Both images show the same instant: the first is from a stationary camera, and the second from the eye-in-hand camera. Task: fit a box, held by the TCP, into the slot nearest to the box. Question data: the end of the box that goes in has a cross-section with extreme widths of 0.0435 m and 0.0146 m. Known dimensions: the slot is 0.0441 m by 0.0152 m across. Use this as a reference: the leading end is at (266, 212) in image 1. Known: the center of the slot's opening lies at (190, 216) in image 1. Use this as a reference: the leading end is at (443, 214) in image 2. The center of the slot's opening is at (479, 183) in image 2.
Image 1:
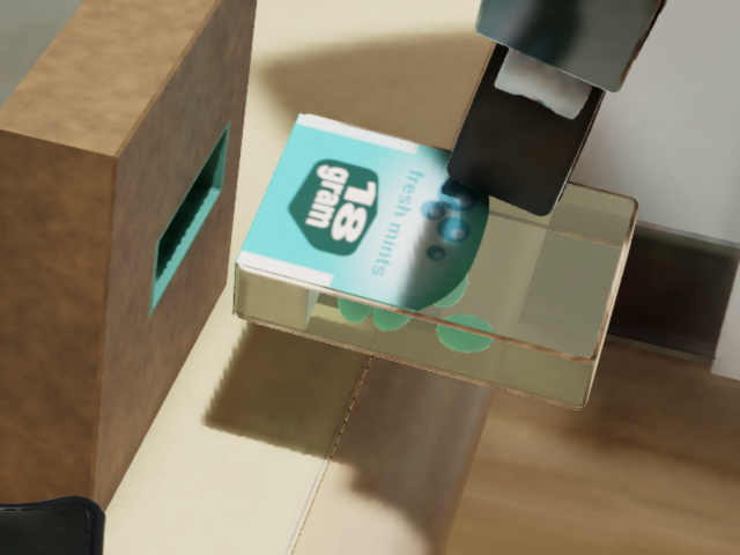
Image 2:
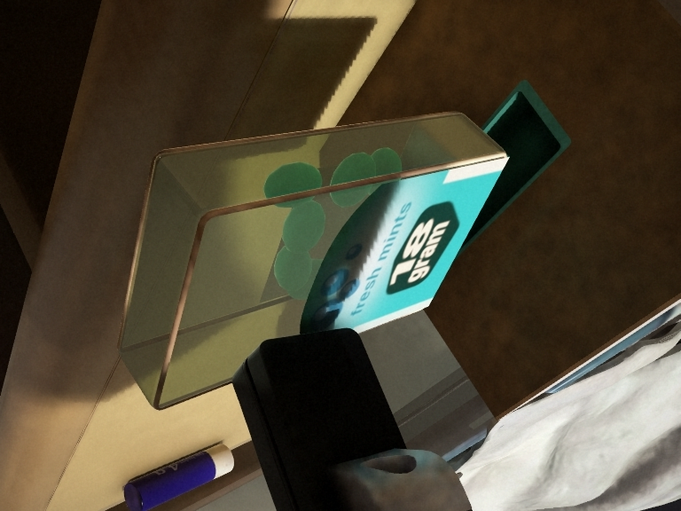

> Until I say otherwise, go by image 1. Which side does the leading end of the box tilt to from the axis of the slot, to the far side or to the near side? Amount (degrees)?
0°

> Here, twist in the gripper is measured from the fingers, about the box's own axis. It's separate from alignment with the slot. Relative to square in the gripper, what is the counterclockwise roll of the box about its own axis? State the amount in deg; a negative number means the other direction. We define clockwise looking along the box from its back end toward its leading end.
16

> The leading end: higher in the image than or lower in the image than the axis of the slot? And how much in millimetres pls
Higher, 4.1 mm

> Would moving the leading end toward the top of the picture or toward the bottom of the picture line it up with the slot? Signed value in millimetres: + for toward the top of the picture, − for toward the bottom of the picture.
-4.1

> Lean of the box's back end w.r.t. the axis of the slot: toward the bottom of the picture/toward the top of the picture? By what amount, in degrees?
Down, 1°

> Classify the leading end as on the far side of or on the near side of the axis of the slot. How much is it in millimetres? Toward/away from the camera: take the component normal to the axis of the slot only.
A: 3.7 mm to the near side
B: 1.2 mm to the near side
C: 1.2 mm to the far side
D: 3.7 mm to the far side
B

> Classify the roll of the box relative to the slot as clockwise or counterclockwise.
Counterclockwise

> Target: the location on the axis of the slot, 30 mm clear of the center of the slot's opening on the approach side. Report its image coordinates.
(340, 252)

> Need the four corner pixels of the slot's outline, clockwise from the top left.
(226, 127), (220, 191), (152, 309), (158, 243)

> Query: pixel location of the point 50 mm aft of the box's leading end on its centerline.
(518, 276)

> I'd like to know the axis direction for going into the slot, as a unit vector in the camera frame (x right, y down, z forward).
[-0.96, -0.23, 0.13]

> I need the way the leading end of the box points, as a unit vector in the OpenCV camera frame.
[-0.96, -0.25, 0.13]

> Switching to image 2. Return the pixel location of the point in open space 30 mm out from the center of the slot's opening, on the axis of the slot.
(384, 209)

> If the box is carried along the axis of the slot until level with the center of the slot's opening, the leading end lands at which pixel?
(485, 201)

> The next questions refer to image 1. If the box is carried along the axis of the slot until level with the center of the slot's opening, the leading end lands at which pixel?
(194, 195)

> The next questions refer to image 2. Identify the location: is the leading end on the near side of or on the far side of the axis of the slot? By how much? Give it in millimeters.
Near side, 0.5 mm

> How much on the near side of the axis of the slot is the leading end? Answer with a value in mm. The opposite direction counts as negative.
0.5
